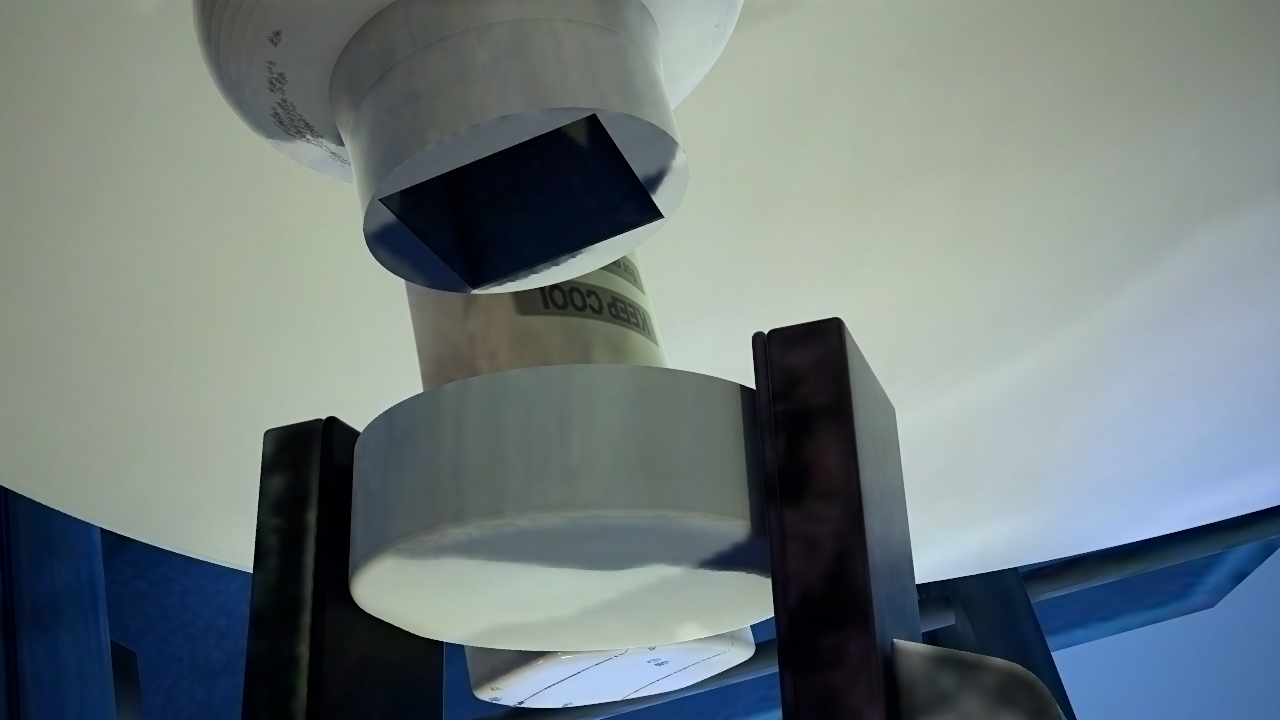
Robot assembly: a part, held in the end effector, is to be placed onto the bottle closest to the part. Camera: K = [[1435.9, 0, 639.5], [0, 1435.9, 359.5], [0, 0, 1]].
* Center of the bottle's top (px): (529, 209)
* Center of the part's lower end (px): (582, 459)
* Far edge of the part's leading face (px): (599, 530)
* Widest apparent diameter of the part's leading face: 453 px
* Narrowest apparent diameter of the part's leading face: 167 px
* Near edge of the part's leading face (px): (560, 364)
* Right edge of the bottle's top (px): (690, 171)
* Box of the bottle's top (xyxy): [364, 106, 690, 294]
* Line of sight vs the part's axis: 69 deg
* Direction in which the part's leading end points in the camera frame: [-0.04, -0.90, 0.43]
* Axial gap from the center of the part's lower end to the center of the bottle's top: 25.1 mm
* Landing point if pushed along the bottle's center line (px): (525, 219)

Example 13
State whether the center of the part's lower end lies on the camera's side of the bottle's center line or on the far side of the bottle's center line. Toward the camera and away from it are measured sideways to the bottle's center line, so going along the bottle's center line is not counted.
Far side

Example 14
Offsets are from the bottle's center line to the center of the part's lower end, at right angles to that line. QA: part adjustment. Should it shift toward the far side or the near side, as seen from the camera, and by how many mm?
Near side, 1.7 mm

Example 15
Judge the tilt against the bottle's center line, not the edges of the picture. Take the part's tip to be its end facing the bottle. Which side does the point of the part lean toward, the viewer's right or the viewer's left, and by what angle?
The viewer's right, 11°

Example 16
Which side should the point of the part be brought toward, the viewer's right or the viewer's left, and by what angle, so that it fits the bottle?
The viewer's left, 11°
